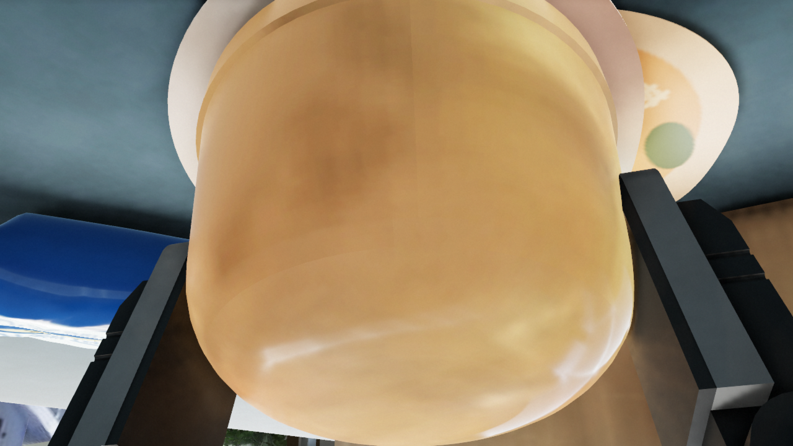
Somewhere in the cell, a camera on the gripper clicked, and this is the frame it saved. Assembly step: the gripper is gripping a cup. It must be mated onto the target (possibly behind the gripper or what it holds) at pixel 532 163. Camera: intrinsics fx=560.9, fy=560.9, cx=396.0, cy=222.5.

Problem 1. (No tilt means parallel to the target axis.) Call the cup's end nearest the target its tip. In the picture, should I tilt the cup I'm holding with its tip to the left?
No
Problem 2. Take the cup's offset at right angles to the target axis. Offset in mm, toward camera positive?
21.9 mm
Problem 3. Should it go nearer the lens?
No
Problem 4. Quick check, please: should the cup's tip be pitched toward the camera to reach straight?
Yes
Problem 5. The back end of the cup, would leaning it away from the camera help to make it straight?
Yes
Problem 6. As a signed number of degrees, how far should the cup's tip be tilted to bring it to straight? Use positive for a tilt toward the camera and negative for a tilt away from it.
+11°
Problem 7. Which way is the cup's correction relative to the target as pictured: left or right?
Right
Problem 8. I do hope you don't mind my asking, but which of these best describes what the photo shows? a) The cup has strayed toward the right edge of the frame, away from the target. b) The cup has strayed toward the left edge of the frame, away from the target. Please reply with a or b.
b
